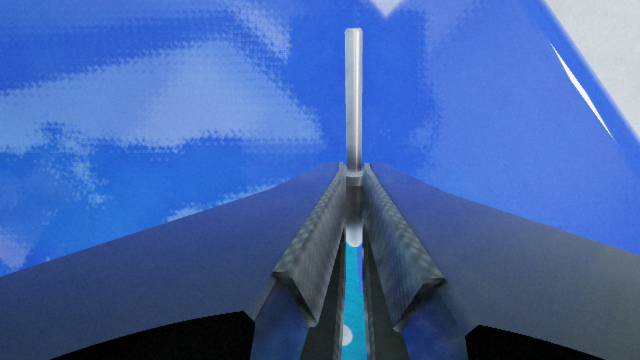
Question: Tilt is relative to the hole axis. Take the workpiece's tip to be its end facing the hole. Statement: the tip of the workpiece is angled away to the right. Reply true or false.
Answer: true
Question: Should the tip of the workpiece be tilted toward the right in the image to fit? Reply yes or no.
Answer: no
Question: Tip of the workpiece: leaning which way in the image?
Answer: Right
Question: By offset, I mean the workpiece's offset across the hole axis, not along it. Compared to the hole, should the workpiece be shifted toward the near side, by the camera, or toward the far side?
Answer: Toward the far side, 3.5 mm.
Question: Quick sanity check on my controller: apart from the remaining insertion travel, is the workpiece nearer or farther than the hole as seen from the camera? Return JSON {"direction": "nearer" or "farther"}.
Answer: {"direction": "nearer"}
